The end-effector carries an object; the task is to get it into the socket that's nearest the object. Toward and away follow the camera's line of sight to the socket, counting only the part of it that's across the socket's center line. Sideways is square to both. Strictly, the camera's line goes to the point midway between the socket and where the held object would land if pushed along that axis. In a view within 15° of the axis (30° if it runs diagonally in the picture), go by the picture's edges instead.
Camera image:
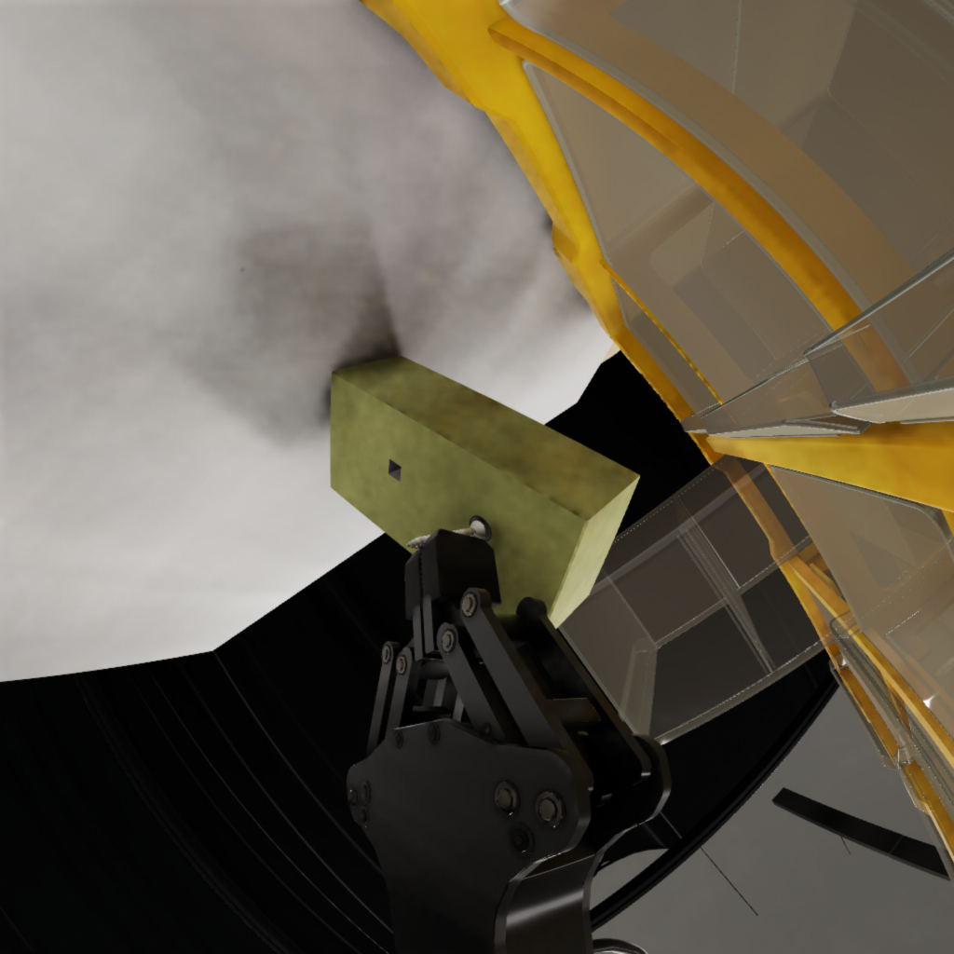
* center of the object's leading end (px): (478, 531)
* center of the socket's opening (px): (480, 528)
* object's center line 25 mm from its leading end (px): (407, 545)
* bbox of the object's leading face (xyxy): [470, 520, 486, 543]
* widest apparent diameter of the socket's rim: 27 px
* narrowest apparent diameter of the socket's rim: 17 px
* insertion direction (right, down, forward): [0.64, -0.32, 0.69]
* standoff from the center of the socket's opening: 3.1 mm
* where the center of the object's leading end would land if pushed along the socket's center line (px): (485, 527)

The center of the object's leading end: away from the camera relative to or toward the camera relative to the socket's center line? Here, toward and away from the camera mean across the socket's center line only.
toward

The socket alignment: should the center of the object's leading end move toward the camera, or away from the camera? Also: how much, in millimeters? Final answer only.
away, 2.3 mm

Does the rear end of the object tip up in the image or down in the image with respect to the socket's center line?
up

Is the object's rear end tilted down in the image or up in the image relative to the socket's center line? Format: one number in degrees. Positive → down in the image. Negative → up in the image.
-15
